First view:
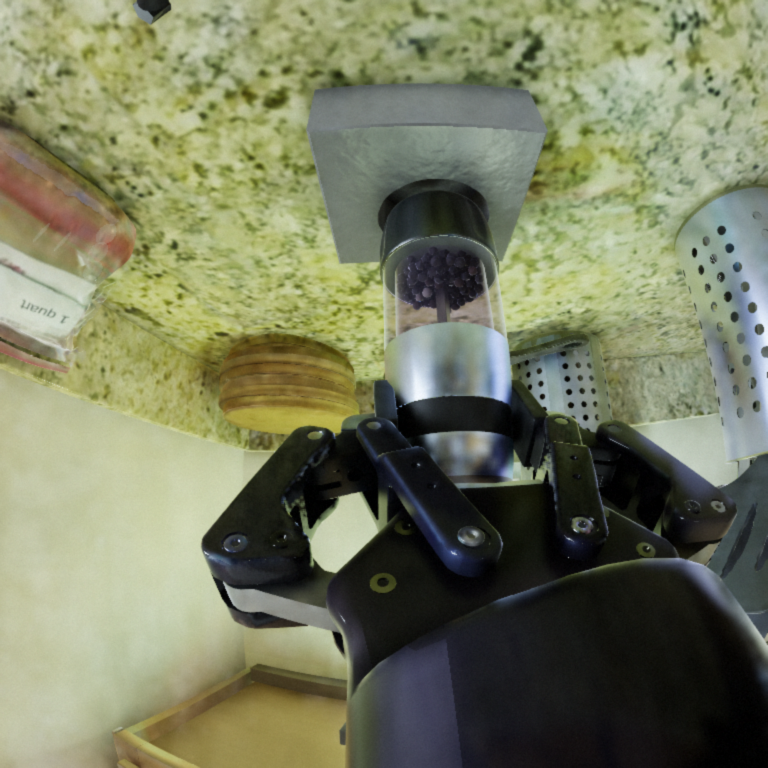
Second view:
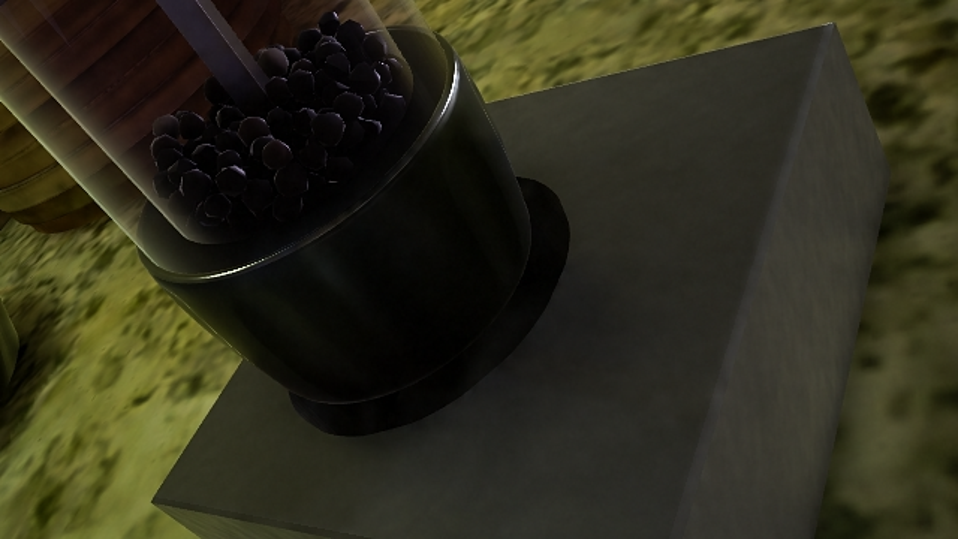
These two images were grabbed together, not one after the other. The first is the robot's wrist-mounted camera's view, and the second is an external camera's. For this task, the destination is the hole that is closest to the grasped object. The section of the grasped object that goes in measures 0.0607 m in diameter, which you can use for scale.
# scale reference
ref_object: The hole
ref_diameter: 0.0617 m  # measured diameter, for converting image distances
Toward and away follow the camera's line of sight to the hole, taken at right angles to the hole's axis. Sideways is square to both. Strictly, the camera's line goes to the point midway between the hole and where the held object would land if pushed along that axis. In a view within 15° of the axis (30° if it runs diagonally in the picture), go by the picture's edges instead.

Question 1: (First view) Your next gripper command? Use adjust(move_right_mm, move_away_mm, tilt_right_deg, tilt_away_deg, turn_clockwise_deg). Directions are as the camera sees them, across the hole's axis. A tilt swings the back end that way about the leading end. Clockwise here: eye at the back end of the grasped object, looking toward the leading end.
adjust(-0.2, -2.6, 0, 5, 0)
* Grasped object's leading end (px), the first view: (435, 225)
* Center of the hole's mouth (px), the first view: (433, 218)
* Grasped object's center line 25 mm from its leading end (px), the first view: (438, 259)
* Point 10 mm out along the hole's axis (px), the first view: (435, 232)
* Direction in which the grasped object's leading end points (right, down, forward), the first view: [0.00, -0.92, 0.39]
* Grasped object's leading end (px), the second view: (400, 286)
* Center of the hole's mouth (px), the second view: (420, 293)
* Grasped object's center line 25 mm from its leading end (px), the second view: (326, 188)
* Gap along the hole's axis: 3.1 mm
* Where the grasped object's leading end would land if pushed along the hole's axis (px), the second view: (409, 296)
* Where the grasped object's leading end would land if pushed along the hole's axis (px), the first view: (434, 221)
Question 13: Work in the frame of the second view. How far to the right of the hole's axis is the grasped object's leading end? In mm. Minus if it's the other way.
-1.9
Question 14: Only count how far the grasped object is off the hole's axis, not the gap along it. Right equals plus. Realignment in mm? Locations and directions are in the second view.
1.9 mm
